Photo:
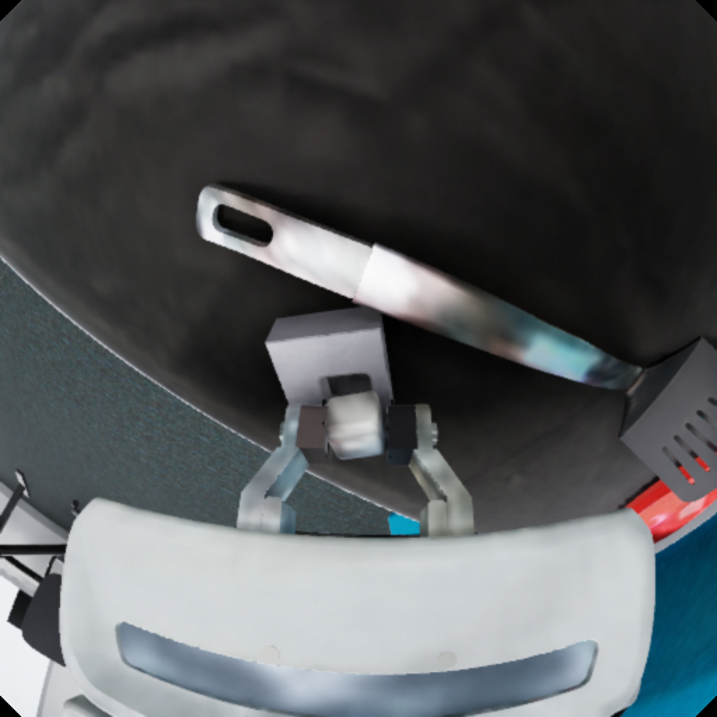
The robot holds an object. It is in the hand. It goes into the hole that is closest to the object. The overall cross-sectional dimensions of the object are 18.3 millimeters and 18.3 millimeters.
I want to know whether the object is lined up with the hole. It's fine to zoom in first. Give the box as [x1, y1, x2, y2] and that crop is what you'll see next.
[290, 350, 440, 500]
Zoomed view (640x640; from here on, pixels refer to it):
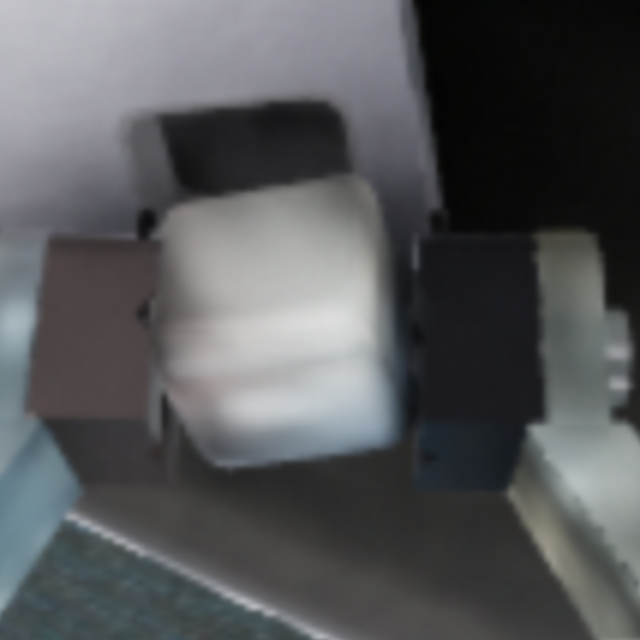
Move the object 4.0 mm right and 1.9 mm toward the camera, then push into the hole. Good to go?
Not yet. That move goes the wrong way. Swing the object's tail end 4° toward the camera, pivoting on its leading end. Twist it 6° clockwise, as seen from its tail end. Move the object 4.0 mm left and 1.9 mm toward the camera. Then guide it straight in.
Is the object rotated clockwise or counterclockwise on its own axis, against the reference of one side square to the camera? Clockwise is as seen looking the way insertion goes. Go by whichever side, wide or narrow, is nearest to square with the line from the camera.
Counterclockwise
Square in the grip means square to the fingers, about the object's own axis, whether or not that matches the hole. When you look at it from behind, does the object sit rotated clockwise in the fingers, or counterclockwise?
counterclockwise
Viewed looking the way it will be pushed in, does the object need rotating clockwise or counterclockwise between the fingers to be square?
clockwise
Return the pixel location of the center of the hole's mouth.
(248, 189)
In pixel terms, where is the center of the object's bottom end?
(290, 242)
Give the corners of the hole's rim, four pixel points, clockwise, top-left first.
(120, 117), (339, 95), (368, 255), (168, 272)
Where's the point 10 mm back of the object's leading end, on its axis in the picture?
(285, 331)
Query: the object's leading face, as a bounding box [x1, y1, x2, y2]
[162, 158, 410, 315]
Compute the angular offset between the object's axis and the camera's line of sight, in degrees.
48
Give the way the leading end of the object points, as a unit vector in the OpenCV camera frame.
[0.03, -0.64, 0.77]
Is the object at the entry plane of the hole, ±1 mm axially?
No
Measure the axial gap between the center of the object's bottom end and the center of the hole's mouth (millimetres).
4.3
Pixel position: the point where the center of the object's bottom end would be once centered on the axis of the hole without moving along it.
(245, 222)
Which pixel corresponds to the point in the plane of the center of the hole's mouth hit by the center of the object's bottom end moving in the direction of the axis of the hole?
(292, 209)
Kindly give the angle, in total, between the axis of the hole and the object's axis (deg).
4
